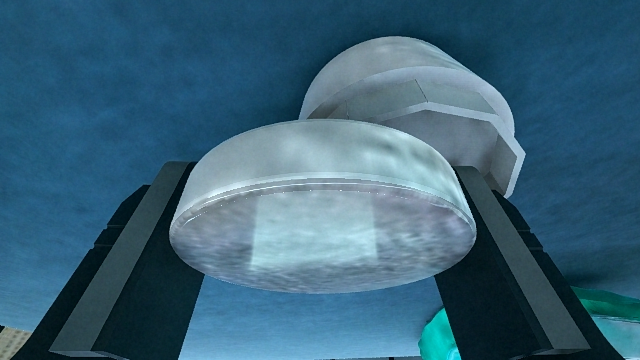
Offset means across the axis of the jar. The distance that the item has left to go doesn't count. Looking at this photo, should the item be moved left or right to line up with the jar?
It should be moved right.
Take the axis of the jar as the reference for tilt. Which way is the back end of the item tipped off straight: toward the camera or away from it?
The back end is tipped away from the camera.
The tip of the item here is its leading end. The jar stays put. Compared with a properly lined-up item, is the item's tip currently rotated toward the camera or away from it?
The tip is rotated 7° toward the camera.
